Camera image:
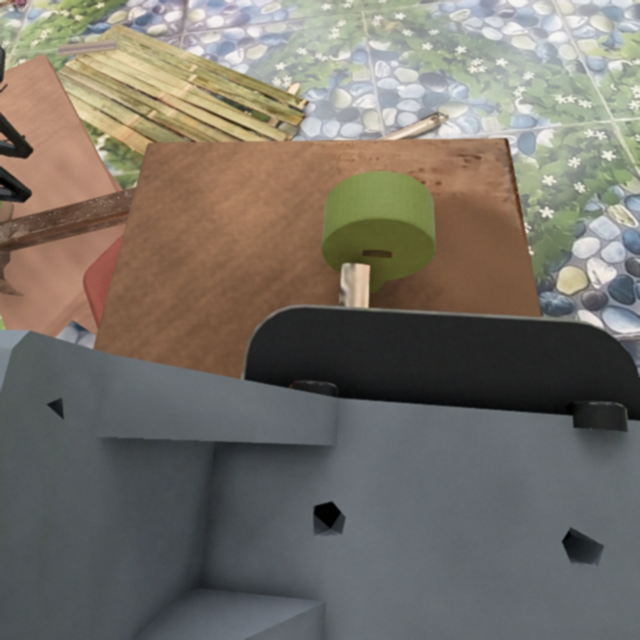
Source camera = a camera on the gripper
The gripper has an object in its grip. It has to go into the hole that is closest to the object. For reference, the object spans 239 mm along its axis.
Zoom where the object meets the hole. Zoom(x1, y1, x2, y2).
zoom(300, 220, 410, 330)
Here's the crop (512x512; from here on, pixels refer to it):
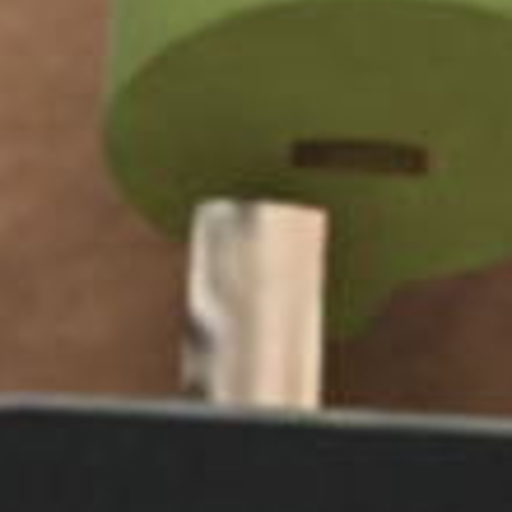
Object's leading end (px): (259, 216)
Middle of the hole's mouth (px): (360, 155)
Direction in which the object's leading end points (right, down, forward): [0.07, -0.91, 0.40]
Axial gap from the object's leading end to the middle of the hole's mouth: 5.4 mm
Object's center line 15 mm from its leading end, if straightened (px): (253, 353)
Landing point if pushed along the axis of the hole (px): (261, 168)
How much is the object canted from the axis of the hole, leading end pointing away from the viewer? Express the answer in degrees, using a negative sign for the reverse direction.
0
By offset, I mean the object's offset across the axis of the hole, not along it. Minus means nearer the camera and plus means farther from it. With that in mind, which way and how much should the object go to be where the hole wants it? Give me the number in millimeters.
-2.5 mm
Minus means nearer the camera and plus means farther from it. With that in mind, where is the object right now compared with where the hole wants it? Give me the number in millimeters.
+2.5 mm
